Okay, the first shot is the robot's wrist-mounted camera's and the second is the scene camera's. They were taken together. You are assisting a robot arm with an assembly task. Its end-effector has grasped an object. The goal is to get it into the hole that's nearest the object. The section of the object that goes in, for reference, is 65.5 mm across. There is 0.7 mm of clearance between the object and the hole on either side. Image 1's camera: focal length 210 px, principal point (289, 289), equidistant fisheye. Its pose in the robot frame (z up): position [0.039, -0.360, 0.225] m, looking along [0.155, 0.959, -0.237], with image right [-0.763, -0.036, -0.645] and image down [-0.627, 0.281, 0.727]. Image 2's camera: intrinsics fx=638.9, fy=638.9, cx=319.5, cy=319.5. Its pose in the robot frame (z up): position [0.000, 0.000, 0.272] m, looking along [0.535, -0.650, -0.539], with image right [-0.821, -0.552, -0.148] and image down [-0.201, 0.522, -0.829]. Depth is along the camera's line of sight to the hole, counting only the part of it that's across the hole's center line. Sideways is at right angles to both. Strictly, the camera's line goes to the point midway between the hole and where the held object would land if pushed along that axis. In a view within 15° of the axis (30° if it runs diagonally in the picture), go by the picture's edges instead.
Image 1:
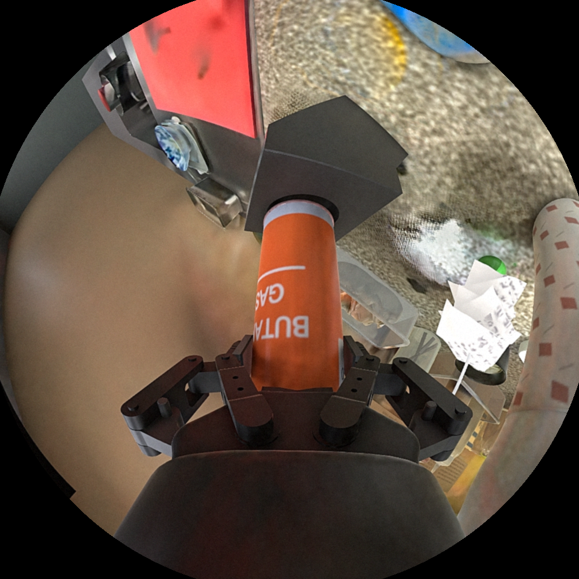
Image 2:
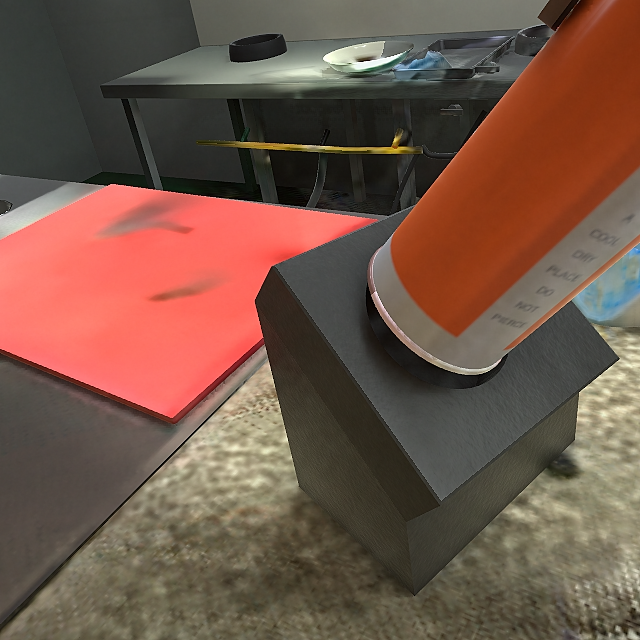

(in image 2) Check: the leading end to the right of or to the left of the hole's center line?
left
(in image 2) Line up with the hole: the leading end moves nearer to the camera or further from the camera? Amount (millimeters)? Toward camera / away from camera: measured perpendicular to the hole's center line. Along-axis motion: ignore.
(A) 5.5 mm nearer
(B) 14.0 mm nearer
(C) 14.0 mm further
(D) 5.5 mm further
D
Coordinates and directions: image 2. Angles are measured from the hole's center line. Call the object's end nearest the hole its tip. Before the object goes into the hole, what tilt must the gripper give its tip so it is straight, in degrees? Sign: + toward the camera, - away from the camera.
-14°
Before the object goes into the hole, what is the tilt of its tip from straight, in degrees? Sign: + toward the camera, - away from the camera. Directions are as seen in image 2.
+14°
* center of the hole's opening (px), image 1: (303, 215)
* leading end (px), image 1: (298, 224)
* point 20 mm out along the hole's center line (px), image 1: (302, 234)
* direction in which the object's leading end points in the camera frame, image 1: [0.02, -0.91, 0.41]
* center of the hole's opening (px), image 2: (440, 314)
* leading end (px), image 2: (436, 306)
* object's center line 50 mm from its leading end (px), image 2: (519, 220)
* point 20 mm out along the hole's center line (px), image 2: (464, 289)
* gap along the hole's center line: 7.6 mm
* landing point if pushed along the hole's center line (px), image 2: (427, 315)
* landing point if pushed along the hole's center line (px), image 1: (298, 217)
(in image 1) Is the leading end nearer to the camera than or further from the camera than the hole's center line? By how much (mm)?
further, 5.1 mm
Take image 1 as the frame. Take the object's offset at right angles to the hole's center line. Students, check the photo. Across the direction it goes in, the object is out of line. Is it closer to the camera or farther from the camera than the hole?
Farther
